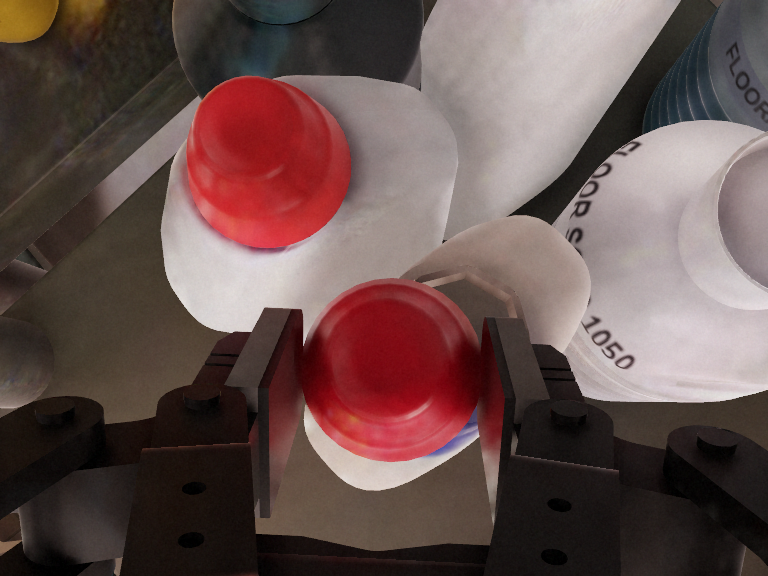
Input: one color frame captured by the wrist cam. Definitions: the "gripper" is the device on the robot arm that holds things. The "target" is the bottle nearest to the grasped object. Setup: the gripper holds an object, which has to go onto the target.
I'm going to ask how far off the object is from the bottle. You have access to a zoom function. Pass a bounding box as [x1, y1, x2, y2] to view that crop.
[140, 116, 600, 576]
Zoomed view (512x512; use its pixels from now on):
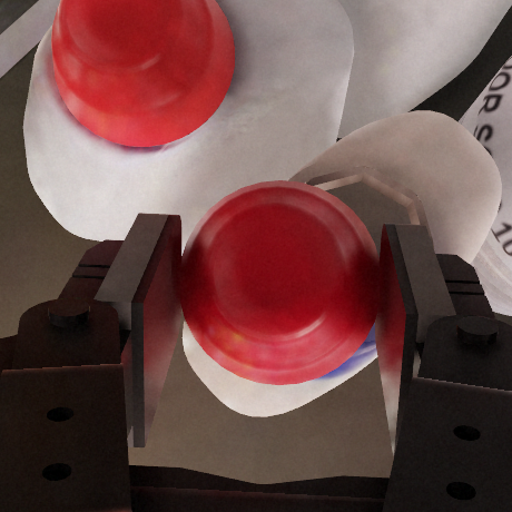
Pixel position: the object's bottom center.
x=280, y=281
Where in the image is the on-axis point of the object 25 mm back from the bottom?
x=274, y=273
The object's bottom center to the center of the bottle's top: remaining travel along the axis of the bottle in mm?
Unclear from nearly end-on: about 0 to 18 mm. A look from the side would help.
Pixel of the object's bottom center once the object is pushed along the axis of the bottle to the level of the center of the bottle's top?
x=280, y=282
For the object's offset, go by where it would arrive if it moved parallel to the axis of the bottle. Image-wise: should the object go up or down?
Up
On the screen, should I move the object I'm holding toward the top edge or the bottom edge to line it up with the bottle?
top
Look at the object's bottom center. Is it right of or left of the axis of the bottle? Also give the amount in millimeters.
Left, 13.1 mm
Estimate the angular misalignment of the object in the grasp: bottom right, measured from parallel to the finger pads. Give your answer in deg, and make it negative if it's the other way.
1
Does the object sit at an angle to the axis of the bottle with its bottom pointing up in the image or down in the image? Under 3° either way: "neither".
neither
